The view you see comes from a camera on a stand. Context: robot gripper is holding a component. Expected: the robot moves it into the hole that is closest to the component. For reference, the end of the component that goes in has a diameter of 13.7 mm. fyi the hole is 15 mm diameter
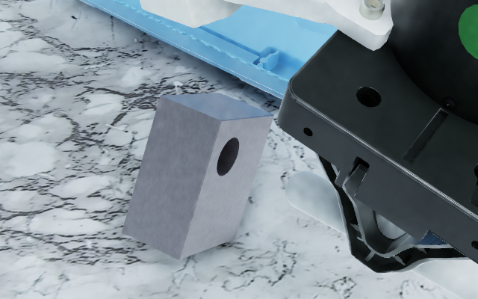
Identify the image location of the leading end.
[288, 181]

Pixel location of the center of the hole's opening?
[228, 156]

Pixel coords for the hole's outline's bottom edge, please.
[219, 175]

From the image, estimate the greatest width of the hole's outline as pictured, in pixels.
41 px

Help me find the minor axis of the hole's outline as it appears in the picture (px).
17 px

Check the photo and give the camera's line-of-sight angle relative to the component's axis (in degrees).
70 degrees

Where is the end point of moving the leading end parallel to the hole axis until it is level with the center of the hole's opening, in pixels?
[223, 154]

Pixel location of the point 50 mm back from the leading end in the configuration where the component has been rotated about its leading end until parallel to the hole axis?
[422, 239]

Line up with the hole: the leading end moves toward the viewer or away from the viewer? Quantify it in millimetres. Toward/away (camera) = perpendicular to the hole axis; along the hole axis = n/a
away, 5 mm

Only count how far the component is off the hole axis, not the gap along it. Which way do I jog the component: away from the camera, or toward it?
away

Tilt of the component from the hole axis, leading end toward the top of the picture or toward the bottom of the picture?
up

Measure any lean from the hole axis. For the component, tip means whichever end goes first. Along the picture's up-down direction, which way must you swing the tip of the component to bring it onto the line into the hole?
Downward
